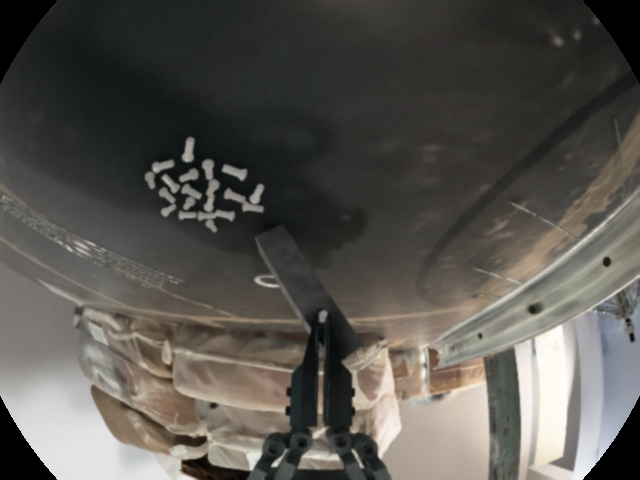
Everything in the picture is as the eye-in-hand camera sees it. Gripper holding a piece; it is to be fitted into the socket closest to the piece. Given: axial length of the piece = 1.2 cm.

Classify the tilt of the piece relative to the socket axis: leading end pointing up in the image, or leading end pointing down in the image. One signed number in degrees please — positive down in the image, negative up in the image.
-1
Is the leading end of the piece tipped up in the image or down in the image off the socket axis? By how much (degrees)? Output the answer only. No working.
1° up
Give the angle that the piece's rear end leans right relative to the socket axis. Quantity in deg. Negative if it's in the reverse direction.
-1
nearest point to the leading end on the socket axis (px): (320, 313)
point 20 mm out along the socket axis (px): (324, 306)
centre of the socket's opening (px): (320, 314)
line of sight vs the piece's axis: 11°
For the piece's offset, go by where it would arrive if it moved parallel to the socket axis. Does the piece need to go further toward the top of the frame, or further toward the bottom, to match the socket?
Further toward the top
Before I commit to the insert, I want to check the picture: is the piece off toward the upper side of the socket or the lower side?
It's off toward the lower side in the picture.
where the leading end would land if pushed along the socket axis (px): (320, 318)
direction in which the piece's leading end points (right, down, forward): [-0.09, 0.46, 0.88]
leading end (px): (321, 317)
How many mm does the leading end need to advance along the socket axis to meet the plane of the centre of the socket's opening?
Hard to tell from nearly end-on: probably 0 to 9 mm. A side view would settle it.
